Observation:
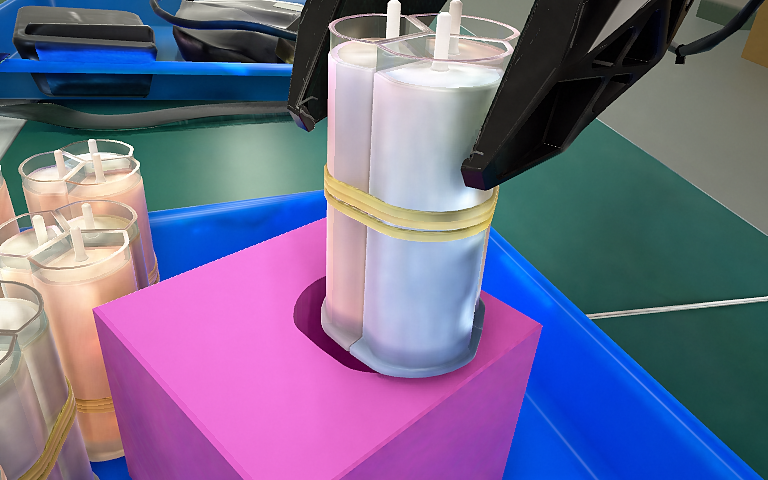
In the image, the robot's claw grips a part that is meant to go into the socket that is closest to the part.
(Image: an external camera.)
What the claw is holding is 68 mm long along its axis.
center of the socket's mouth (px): [377, 313]
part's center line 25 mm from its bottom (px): [413, 224]
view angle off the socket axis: 52°
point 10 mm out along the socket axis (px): [380, 278]
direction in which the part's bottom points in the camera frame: [-0.05, 0.85, 0.53]
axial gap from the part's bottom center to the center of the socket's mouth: 0.15 cm
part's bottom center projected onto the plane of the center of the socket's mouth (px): [404, 322]

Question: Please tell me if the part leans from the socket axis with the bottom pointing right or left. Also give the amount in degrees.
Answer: 1° right

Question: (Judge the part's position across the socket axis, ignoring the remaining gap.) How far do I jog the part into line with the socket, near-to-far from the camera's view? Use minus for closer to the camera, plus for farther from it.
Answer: +2.3 mm

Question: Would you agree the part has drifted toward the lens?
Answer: Yes

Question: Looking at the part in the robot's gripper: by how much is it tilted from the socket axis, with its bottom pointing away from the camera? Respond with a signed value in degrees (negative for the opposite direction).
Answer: 1
